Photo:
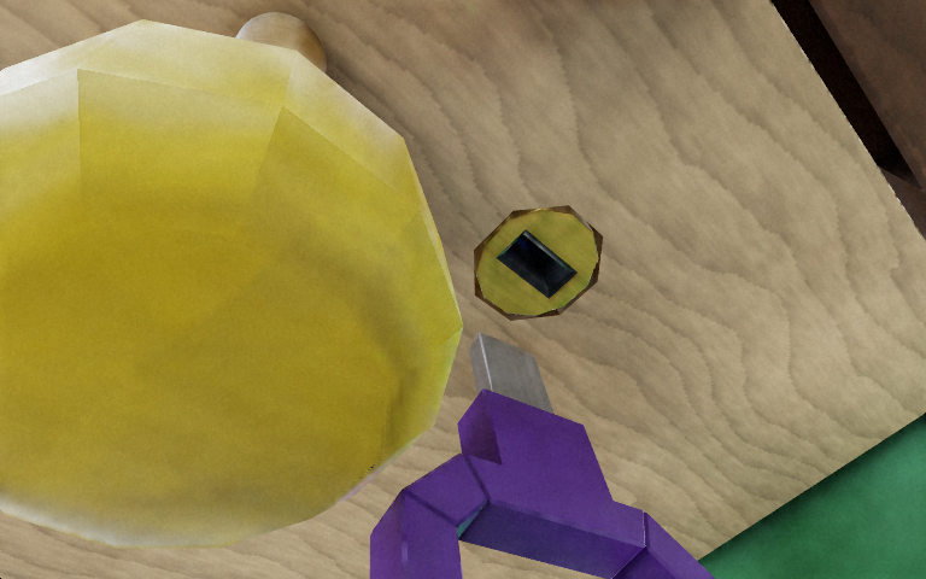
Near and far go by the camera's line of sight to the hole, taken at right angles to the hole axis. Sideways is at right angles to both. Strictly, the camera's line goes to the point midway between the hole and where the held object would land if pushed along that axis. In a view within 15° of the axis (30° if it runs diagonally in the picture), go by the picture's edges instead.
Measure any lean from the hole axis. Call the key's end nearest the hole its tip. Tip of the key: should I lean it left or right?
Left.

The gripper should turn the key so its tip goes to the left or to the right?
So the tip goes to the left.

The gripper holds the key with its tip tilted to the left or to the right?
The tip is tilted to the right.

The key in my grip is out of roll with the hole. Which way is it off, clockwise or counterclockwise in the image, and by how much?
Counterclockwise, by 15°.

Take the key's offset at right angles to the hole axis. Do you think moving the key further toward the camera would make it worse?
No

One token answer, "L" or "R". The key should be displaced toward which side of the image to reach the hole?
R

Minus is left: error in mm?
-9.1 mm

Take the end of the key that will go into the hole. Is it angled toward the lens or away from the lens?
Away from the lens

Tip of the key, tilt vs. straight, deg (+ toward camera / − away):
-4°
